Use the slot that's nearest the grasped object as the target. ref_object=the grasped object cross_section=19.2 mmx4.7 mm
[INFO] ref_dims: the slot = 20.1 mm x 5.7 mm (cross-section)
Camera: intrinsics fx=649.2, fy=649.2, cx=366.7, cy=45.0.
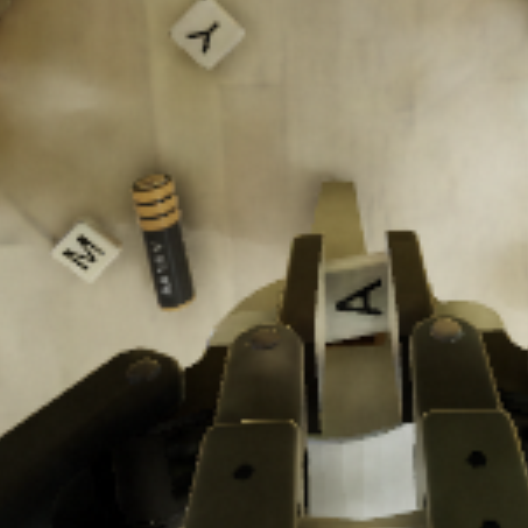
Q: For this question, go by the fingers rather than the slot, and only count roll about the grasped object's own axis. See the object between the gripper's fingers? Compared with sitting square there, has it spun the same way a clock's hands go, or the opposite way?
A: It has spun the opposite way to a clock's hands, by 13°.
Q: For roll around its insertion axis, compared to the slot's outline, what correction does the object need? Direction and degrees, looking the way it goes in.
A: Clockwise 13°
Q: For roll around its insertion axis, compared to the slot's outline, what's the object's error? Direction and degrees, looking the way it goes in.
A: Counterclockwise 13°
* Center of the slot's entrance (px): (334, 337)
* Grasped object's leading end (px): (356, 332)
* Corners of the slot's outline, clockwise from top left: (293, 332), (375, 328), (376, 343), (291, 347)
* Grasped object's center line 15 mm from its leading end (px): (354, 277)
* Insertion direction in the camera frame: [0.03, 0.97, 0.24]
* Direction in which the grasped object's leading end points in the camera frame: [0.02, 0.96, 0.27]
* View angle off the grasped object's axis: 51°
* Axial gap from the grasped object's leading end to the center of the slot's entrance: 3.5 mm
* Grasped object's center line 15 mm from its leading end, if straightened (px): (354, 275)
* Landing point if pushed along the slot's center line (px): (356, 345)
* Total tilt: 2°
